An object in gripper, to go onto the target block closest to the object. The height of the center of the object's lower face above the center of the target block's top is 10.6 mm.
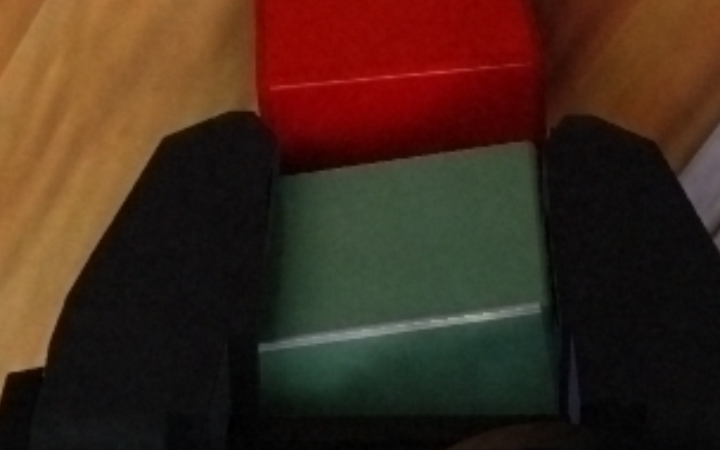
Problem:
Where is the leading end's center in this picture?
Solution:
(413, 277)
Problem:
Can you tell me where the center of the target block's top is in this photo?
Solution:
(409, 186)
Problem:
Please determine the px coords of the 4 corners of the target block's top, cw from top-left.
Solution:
(254, 82), (546, 55), (553, 282), (281, 310)
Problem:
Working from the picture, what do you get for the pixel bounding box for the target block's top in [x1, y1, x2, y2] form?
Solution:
[254, 55, 553, 310]
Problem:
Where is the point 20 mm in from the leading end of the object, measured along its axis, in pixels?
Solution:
(413, 399)
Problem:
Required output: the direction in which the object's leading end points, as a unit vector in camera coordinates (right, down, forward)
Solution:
[-0.02, -0.48, 0.88]
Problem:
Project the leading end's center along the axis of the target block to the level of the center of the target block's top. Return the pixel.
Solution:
(405, 217)
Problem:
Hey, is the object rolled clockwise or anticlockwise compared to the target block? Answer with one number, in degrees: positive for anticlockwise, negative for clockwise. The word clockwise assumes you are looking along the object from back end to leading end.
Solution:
6
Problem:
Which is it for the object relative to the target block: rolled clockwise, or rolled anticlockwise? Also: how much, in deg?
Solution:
anticlockwise, 6°
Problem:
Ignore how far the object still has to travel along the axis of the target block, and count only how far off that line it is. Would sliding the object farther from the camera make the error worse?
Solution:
Yes
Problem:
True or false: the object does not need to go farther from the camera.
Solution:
True
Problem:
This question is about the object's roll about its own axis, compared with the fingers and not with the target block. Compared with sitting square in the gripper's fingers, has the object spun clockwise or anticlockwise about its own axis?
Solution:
anticlockwise
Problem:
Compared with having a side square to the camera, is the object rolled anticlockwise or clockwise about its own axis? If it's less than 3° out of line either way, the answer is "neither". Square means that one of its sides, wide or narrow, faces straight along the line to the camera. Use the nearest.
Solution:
anticlockwise
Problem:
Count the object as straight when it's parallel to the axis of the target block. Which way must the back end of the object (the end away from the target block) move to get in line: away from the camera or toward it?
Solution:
Away from the camera
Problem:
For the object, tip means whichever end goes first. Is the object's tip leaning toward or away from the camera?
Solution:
It's leaning away from the camera.
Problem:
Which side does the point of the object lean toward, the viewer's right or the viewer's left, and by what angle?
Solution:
The viewer's right, 4°
